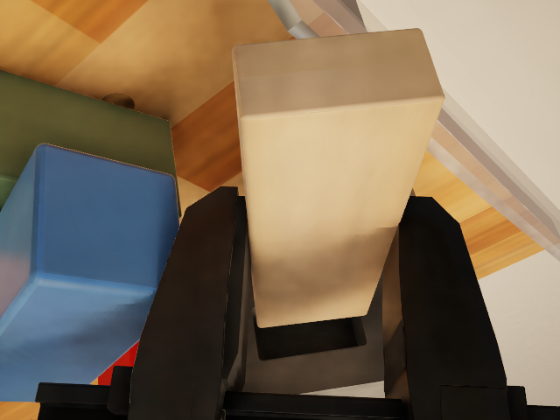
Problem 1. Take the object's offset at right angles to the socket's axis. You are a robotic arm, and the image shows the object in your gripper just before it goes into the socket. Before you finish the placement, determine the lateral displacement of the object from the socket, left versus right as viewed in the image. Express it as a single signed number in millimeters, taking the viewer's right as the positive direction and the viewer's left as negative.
-1 mm
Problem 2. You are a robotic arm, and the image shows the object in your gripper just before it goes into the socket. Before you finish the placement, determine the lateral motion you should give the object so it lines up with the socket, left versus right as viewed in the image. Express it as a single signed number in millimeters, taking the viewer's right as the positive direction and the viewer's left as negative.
+1 mm
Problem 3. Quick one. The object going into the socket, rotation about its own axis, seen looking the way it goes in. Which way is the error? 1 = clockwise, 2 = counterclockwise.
1
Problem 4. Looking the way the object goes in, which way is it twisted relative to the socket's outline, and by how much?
Clockwise, 2°
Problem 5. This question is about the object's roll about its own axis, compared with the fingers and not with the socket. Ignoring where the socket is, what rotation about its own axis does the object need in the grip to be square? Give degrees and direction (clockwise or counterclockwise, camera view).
10° clockwise
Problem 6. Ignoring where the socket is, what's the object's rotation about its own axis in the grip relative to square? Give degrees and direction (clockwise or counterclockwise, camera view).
10° counterclockwise
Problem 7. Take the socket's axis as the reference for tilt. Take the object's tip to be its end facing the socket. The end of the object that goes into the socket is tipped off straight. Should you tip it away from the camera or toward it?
toward
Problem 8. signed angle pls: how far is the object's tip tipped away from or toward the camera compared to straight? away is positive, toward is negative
+2°
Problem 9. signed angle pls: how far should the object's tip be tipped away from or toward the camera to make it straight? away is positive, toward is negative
-2°
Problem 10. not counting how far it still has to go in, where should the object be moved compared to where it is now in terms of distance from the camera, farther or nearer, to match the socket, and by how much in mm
nearer, 4 mm
